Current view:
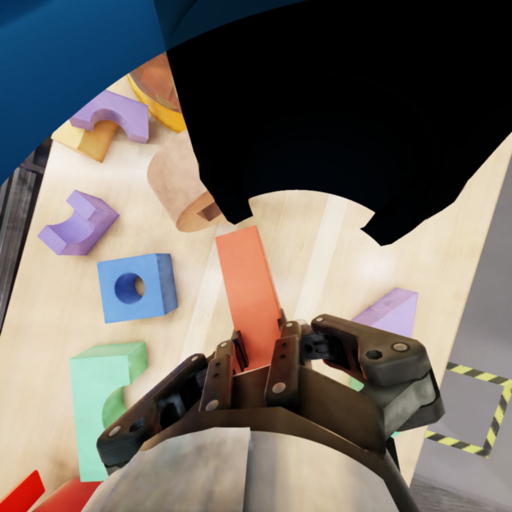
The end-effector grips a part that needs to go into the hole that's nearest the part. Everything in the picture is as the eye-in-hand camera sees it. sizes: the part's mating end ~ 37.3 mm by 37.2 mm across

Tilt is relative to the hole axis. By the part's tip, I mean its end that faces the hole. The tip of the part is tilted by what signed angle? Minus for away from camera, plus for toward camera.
-14°

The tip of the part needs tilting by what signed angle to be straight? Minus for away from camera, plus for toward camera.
+14°

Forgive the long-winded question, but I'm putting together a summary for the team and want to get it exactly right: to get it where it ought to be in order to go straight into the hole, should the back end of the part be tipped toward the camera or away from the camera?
Away

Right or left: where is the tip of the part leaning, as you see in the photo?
right

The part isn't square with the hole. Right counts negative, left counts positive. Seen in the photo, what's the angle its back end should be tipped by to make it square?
-17°
